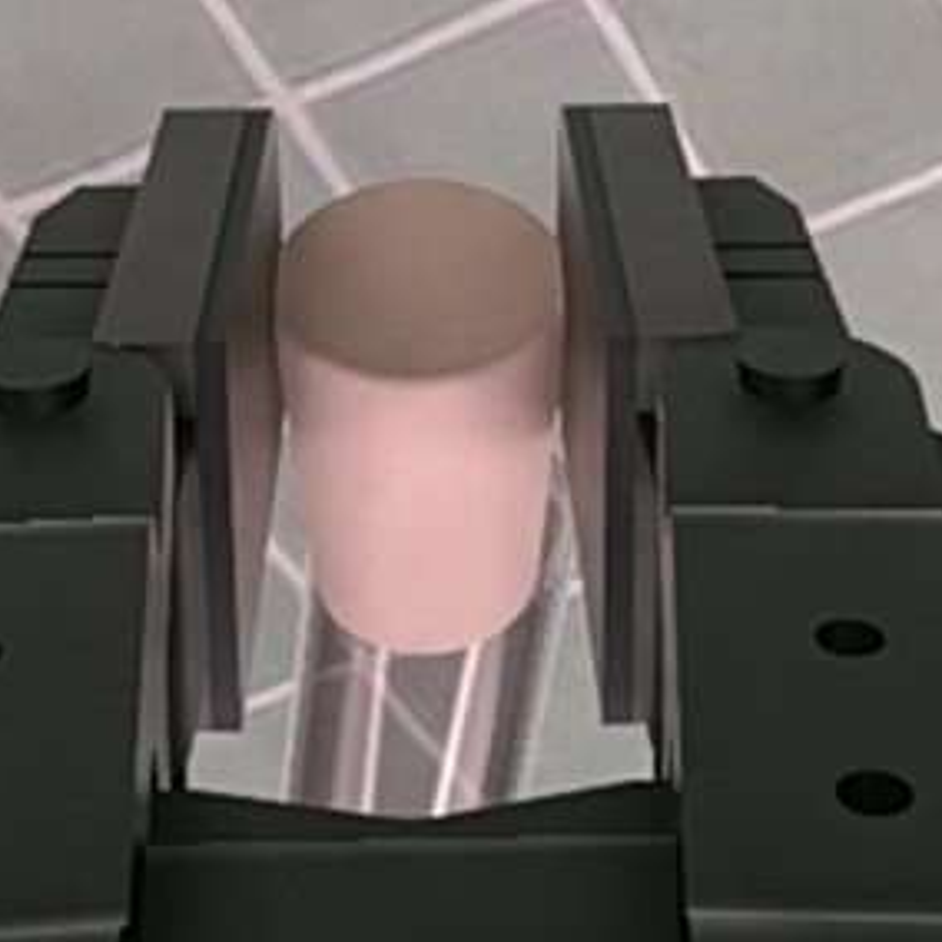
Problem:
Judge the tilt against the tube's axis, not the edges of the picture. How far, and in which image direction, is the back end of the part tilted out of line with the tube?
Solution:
7° to the left
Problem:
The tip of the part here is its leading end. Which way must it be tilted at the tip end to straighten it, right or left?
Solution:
left
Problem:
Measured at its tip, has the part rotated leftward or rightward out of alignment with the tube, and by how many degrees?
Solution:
Rightward, 7°
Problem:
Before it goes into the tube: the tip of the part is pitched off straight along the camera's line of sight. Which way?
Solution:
Away from the lens
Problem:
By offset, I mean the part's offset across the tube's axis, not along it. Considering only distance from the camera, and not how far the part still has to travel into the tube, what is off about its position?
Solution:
It is too close to the camera
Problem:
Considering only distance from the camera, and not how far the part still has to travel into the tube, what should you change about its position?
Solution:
Move it farther from the camera
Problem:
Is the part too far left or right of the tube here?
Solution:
left
